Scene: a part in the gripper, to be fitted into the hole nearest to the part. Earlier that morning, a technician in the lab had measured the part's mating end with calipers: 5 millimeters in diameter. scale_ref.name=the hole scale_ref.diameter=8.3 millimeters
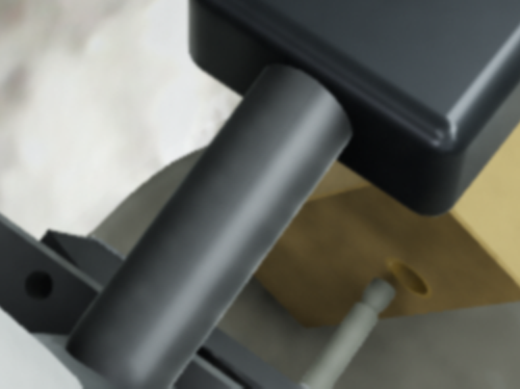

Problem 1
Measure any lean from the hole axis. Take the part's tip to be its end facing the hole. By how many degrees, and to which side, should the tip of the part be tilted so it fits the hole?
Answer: 5° to the right
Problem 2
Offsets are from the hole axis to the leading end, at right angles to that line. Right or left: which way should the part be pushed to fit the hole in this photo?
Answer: It should be pushed to the right.
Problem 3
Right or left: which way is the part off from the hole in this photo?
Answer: It's off to the left.
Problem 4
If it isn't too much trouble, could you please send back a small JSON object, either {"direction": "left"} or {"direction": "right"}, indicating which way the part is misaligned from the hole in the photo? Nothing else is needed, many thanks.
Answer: {"direction": "left"}
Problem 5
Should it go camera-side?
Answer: Yes.
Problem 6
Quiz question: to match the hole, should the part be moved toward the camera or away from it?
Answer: Toward it
